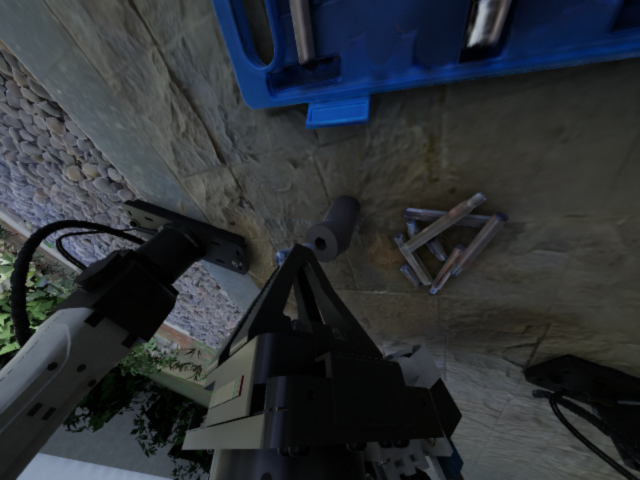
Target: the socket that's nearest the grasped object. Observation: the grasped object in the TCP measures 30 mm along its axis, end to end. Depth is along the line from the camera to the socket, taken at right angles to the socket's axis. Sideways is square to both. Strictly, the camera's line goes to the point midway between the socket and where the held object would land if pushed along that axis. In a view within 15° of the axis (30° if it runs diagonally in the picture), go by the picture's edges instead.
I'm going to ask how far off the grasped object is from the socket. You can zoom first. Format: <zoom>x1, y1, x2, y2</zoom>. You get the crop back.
<zoom>240, 200, 340, 300</zoom>
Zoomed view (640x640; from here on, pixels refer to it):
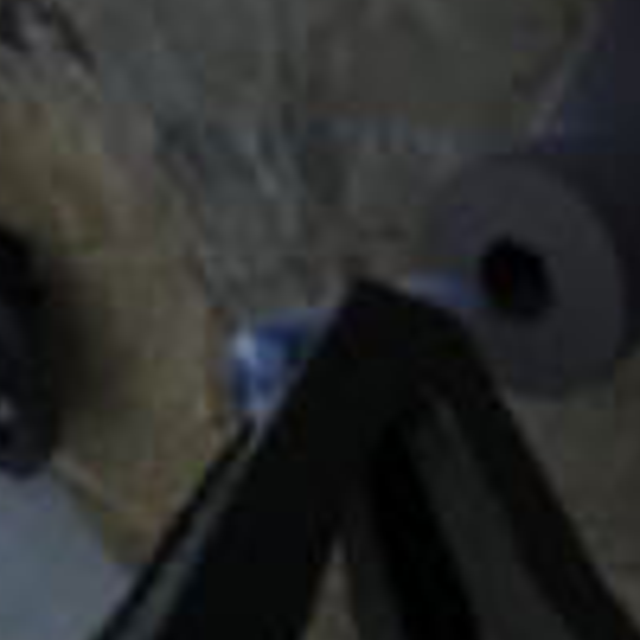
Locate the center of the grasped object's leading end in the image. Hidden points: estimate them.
[445, 316]
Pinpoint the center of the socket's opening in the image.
[515, 282]
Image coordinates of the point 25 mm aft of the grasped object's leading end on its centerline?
[288, 366]
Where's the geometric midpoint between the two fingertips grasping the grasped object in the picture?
[372, 342]
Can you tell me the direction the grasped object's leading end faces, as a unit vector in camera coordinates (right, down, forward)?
[0.63, -0.18, 0.76]
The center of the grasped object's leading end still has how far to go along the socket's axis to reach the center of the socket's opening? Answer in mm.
14.0 mm
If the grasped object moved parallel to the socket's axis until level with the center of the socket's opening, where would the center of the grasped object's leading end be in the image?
[514, 278]
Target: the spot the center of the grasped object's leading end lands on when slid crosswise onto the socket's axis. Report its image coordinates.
[447, 320]
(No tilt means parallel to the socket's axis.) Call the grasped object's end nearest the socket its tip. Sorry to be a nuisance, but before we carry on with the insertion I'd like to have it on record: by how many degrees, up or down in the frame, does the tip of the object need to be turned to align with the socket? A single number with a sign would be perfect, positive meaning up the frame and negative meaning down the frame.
+7°
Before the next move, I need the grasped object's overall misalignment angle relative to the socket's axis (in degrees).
8 degrees
